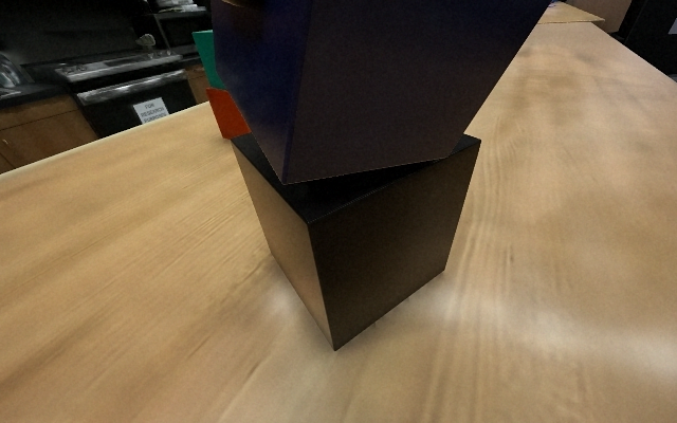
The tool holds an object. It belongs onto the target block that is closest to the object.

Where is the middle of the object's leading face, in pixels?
(331, 115)
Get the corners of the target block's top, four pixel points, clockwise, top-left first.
(227, 137), (359, 99), (484, 138), (307, 224)
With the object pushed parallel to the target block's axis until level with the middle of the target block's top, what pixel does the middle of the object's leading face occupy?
(335, 158)
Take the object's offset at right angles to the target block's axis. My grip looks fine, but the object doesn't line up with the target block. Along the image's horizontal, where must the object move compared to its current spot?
To the right of it.
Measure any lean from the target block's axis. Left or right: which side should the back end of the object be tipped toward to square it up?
Left
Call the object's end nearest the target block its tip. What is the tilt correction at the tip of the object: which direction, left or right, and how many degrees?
Right, 19°
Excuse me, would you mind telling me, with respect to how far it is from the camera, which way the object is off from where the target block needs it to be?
Too near the camera
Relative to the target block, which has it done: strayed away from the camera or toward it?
toward
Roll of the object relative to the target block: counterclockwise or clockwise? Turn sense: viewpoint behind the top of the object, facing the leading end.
Clockwise
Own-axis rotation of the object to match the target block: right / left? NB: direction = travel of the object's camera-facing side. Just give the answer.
Right
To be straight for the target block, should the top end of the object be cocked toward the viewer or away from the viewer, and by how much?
Away from the viewer, 7°
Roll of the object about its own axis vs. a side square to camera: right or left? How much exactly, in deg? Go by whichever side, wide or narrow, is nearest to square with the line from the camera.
36° right
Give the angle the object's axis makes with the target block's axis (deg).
20
